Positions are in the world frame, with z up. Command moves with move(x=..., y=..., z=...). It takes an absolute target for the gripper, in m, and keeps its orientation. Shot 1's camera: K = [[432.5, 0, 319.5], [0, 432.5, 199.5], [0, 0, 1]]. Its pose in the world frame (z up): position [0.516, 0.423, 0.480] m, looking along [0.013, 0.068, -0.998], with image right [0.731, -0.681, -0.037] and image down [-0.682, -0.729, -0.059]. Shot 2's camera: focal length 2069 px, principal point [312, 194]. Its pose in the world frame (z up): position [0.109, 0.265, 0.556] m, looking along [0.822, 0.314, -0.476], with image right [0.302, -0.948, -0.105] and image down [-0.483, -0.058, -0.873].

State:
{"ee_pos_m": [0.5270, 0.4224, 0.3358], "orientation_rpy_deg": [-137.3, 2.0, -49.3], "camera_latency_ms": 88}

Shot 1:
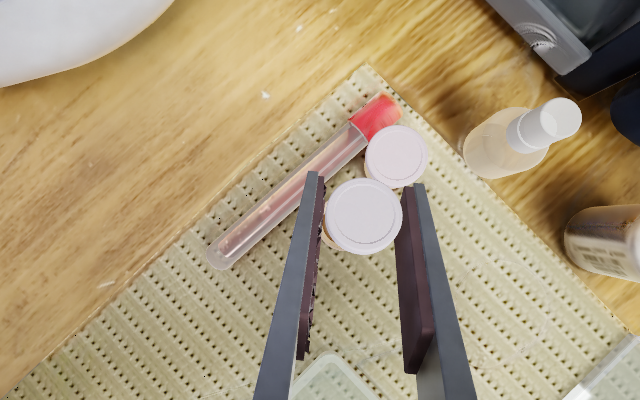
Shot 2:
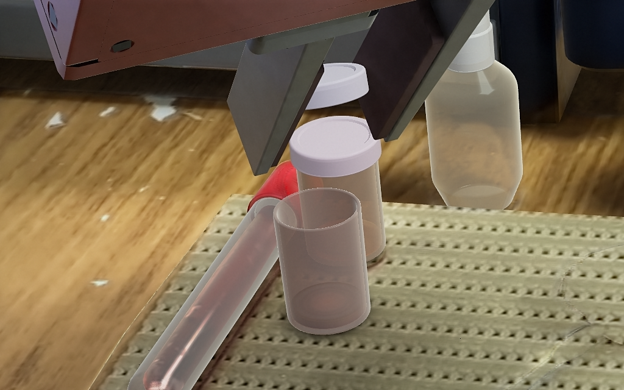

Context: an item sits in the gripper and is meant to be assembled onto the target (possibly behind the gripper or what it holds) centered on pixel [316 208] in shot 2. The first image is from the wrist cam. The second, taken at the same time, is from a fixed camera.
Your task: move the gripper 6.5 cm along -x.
move(x=0.4620, y=0.4224, z=0.3358)
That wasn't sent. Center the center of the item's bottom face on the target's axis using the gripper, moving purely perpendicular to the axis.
move(x=0.5224, y=0.4247, z=0.3358)
